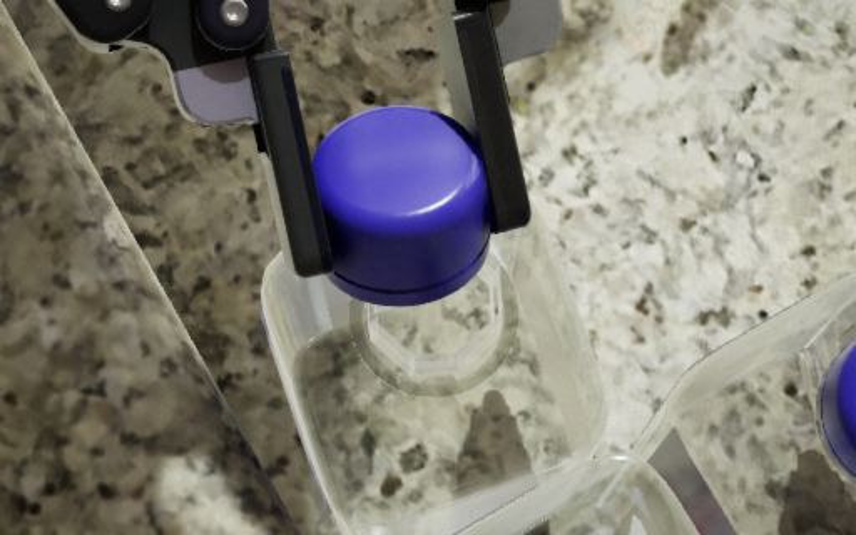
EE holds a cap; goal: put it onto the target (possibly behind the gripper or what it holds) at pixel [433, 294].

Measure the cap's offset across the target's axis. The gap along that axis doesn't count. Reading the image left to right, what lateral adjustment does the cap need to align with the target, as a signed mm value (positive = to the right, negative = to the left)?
+5 mm
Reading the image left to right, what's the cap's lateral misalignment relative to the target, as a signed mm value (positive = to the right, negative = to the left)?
-5 mm
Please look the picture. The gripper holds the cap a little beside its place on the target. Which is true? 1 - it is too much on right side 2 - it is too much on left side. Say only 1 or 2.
2
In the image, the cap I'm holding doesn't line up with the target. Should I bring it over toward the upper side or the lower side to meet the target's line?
lower
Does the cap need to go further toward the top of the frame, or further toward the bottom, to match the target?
Further toward the bottom
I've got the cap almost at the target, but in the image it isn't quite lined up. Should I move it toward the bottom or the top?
bottom
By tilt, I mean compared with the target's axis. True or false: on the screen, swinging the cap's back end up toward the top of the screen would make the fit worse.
True
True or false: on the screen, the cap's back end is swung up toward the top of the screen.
True
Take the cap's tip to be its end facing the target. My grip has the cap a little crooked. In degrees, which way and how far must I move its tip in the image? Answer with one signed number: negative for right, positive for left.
3°
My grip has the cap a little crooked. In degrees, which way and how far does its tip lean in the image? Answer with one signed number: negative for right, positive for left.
-3°
